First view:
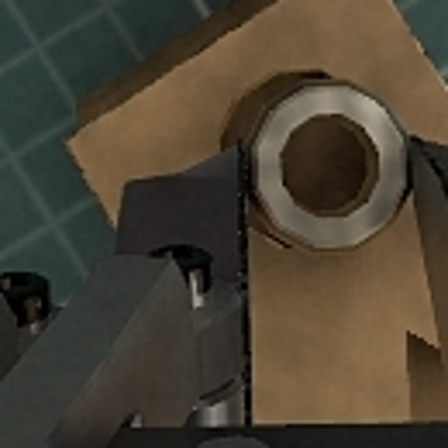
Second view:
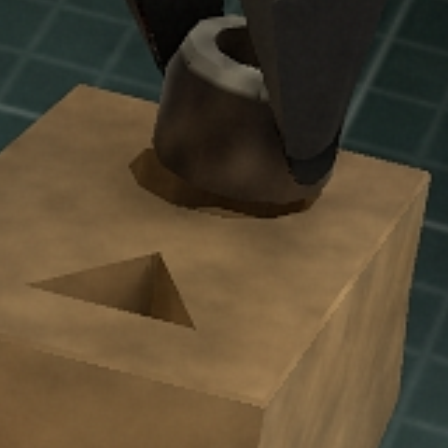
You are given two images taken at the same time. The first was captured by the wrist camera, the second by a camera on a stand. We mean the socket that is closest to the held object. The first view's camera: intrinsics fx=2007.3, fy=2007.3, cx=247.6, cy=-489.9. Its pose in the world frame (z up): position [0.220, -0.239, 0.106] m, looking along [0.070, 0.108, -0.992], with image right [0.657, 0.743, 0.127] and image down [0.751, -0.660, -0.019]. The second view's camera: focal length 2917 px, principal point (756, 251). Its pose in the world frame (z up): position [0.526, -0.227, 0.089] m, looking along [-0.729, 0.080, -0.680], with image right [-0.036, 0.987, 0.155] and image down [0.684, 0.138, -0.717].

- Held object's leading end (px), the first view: (324, 165)
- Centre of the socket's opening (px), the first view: (299, 157)
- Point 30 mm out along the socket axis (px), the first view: (285, 153)
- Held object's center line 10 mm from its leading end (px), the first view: (328, 165)
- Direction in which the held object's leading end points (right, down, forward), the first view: [-0.01, 0.31, 0.95]
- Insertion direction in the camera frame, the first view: [0.07, 0.32, 0.95]
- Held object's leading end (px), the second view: (242, 159)
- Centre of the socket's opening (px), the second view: (225, 179)
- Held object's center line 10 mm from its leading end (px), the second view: (260, 75)
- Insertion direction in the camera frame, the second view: [-0.21, 0.90, 0.37]
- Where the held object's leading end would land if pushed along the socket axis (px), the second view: (237, 191)
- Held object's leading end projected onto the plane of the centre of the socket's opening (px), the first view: (325, 165)
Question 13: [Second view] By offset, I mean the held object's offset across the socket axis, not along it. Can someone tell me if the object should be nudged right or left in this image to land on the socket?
It should be nudged left.
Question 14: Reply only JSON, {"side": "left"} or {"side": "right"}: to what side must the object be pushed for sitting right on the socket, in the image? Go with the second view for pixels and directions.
{"side": "left"}
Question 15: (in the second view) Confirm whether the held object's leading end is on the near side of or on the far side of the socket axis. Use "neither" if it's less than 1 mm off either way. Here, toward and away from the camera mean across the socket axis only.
Near side
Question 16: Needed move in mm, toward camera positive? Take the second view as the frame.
-3 mm
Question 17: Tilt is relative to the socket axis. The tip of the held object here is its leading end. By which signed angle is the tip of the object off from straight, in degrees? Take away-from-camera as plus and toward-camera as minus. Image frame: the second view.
+4°
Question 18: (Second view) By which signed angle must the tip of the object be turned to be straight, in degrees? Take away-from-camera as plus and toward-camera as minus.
-4°
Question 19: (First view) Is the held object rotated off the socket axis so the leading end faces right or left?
Left
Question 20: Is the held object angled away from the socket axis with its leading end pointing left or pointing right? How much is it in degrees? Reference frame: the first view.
Left, 5°
